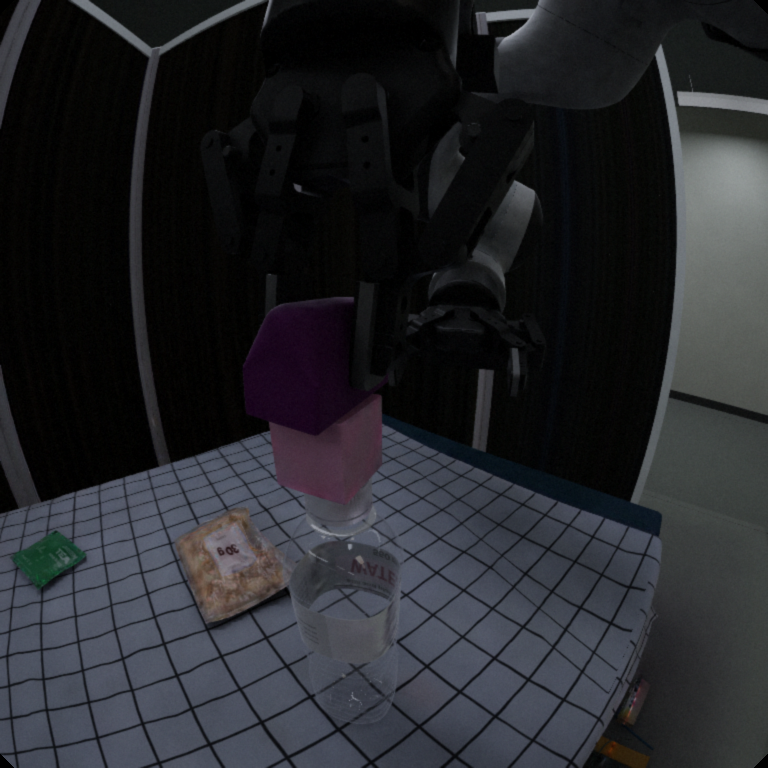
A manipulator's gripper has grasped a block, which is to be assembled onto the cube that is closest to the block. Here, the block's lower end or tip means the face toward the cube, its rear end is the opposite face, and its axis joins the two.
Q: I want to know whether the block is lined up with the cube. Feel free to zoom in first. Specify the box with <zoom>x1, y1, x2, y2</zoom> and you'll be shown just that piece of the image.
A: <zoom>200, 250, 440, 490</zoom>
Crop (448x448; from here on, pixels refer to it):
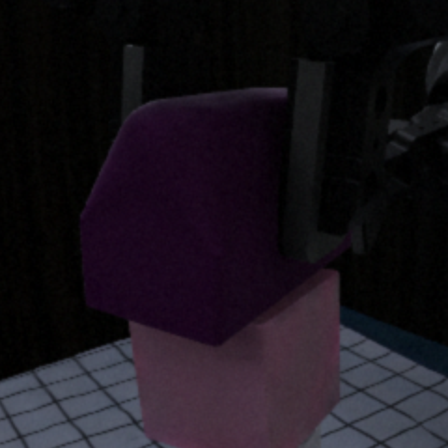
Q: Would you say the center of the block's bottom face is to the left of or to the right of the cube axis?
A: Left
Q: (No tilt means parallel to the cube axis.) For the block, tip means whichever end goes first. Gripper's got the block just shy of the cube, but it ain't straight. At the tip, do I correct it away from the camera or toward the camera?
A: Toward
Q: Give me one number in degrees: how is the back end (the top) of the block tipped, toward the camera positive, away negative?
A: +3.8°
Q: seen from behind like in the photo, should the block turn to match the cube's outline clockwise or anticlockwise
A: clockwise
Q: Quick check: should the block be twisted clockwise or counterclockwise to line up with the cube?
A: clockwise
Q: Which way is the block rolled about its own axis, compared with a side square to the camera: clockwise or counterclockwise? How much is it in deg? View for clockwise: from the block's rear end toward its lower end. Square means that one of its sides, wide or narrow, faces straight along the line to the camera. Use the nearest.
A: 29.9° clockwise
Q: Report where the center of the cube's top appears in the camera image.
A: (236, 282)
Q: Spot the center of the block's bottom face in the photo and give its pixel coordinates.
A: (232, 272)
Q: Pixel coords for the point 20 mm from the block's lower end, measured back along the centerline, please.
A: (236, 181)
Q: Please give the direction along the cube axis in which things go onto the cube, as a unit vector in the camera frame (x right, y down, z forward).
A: [0.00, 0.96, 0.29]
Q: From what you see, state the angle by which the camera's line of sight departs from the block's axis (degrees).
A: 67.6
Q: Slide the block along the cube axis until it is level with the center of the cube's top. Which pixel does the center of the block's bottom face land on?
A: (233, 281)
